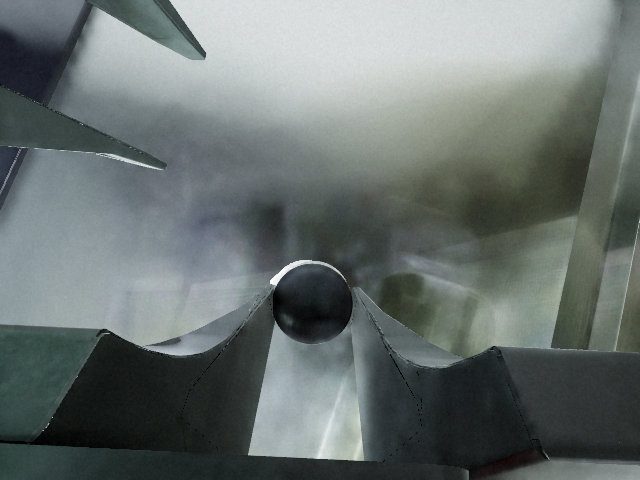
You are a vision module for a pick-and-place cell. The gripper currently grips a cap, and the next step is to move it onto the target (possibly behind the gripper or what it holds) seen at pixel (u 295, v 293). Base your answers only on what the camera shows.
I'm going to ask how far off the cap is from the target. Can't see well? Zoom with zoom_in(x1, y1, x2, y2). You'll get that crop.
zoom_in(230, 220, 400, 390)
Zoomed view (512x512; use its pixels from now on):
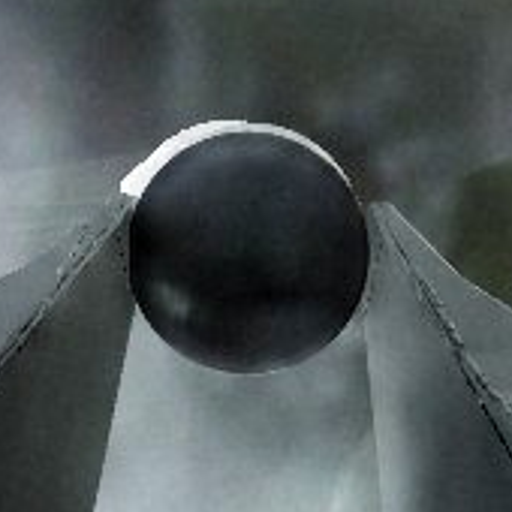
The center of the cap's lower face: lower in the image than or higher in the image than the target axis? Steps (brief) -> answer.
Leading end at (251, 233), target at (198, 220)
Gap along the axis ≈ 5.9 mm
Pushed straight on, it lands at (256, 232)
Its miss has a component of 11.7 px down in the image
Scale that way ≈ 5.82 px/mm
Offset = 11.7 / 5.82 = 2.0 mm
Final answer: Lower
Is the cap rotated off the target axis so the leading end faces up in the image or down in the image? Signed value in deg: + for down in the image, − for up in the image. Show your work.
Leading end at (251, 233)
10 mm back along its center line: (249, 243)
If it were straight, that would be at (241, 233)
The difference has a component of 9.9 px down in the image
At about 6.5 px/mm, that's 9.9 / 6.5 = 1.5 mm
Its tail end leans asin(1.5 / 10) = 9° that way, so its leading end points up in the image
Final answer: -9
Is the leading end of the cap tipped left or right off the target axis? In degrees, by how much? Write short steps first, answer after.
Leading end at (251, 233)
10 mm back along its center line: (249, 243)
If it were straight, that would be at (241, 233)
The difference has a component of 7.8 px right
At about 6.3 px/mm, that's 7.8 / 6.3 = 1.2 mm
Its tail end leans asin(1.2 / 10) = 7° that way, so its leading end points left
Final answer: 7° left
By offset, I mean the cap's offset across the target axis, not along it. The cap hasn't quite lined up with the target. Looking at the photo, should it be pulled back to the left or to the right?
It should be pulled back to the left.
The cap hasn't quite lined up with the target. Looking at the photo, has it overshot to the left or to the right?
It has overshot to the right.
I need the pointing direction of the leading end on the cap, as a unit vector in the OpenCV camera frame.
[0.01, 0.02, 1.00]
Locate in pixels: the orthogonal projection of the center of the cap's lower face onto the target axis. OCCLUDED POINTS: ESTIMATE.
(190, 220)
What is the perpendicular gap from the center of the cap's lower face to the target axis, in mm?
10.6
